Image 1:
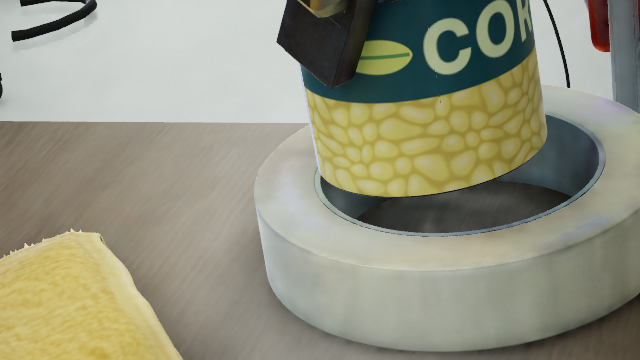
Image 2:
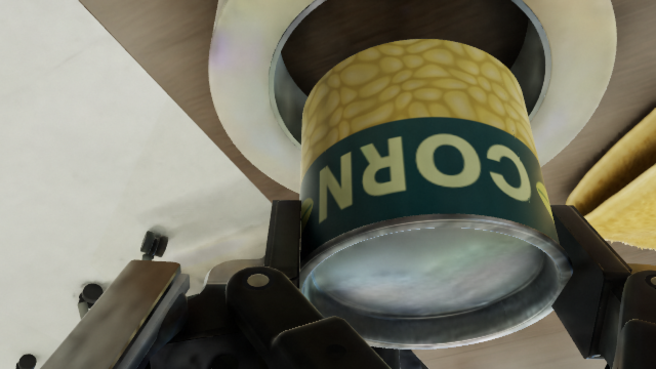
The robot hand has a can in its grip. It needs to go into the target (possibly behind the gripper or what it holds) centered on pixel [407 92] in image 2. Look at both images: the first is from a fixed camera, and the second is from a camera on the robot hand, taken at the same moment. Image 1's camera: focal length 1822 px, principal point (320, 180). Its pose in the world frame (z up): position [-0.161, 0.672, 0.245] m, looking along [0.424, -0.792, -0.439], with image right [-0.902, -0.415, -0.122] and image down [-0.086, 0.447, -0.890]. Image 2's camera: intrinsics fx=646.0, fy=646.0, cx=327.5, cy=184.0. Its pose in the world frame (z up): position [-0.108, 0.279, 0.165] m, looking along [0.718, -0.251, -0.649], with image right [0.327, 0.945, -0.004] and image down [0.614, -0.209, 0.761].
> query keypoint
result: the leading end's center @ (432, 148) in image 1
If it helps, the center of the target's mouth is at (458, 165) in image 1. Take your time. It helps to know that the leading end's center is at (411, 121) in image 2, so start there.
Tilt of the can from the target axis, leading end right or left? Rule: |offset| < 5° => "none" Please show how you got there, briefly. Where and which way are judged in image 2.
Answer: Leading end at (411, 121)
50 mm back along its center line: (426, 274)
If it were straight, that would be at (427, 266)
The difference has a component of 1.9 px left
At about 4.15 px/mm, that's 1.9 / 4.15 = 0.5 mm
Its tail end leans asin(0.5 / 50) = 1° that way, so its leading end points right
So: none
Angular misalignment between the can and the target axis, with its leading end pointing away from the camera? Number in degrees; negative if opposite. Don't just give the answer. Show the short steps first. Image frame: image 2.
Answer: If it were straight, the can would be seen about 44° from end-on
It's seen about 48° from end-on
Its tail end leans 48 - 44 = 4° away from the camera, so its leading end points toward the camera
So: -4
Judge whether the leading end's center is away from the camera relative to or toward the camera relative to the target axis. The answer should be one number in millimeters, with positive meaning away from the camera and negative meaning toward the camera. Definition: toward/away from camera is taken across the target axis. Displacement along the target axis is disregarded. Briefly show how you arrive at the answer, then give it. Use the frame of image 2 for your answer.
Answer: Image 2: leading end at (411, 121), target at (407, 92)
Image 1: leading end at (432, 148), target at (458, 165)
Let g be the gap along the axis, d the offset away from image 2's camera, and s the offset to the right in image 2
s ≈ 0.1 mm
In image 2 it looks 8.6 mm out along the axis: 0.67 g + 0.74 d = 8.6
In image 1 it looks -6.8 mm across the axis (right is positive): -0.85 d - 0.53 s = -6.8
Solving: g = 4.1 mm, d = 7.9 mm
So: 7.9
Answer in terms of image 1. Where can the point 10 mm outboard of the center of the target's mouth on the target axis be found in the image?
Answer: (455, 132)
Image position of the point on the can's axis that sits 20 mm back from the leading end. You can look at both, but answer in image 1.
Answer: (420, 81)
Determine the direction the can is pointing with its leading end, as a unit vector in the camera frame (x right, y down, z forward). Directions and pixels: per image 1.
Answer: [0.17, 0.90, 0.39]
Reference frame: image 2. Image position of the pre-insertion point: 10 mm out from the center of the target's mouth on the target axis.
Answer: (410, 116)
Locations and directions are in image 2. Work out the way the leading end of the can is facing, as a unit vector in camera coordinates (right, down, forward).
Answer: [0.00, -0.80, 0.59]
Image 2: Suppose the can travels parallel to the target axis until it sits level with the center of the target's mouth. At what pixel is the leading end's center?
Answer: (410, 112)
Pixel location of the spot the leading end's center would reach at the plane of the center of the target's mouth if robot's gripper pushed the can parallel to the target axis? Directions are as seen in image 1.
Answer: (433, 161)
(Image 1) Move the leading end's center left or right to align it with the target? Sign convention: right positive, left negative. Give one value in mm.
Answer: 6.7
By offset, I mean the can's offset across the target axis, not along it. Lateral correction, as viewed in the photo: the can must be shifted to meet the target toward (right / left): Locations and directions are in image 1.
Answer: Right
